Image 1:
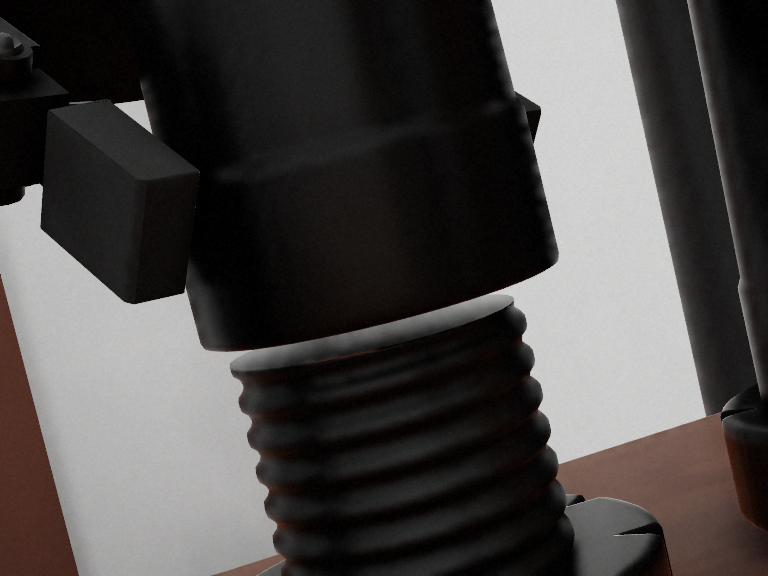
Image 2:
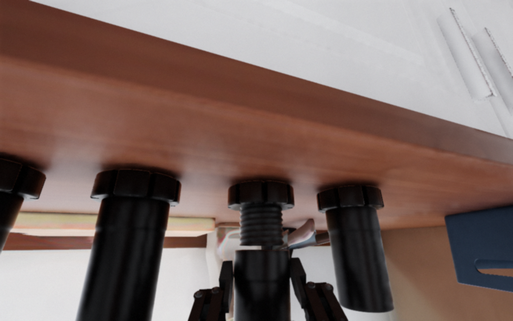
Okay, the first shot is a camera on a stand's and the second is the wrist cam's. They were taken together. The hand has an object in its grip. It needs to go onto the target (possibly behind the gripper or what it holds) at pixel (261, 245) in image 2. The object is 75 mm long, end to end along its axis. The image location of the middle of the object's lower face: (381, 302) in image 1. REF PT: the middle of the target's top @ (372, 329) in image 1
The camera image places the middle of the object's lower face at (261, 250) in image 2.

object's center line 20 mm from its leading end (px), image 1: (339, 137)
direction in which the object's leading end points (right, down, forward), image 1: [0.24, 0.97, 0.10]
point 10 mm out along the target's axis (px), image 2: (261, 259)

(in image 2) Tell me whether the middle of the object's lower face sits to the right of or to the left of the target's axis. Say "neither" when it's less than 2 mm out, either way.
neither
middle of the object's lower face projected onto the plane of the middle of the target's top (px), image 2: (261, 245)
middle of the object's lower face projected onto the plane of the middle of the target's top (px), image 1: (386, 327)

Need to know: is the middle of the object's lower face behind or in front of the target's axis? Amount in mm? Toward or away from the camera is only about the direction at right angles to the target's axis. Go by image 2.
behind, 2 mm

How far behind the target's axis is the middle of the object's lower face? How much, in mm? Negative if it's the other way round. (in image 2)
2

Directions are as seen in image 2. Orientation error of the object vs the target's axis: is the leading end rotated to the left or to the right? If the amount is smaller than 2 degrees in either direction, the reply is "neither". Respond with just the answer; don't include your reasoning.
neither
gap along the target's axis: 3 mm
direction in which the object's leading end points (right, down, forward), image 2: [0.00, -0.93, 0.37]
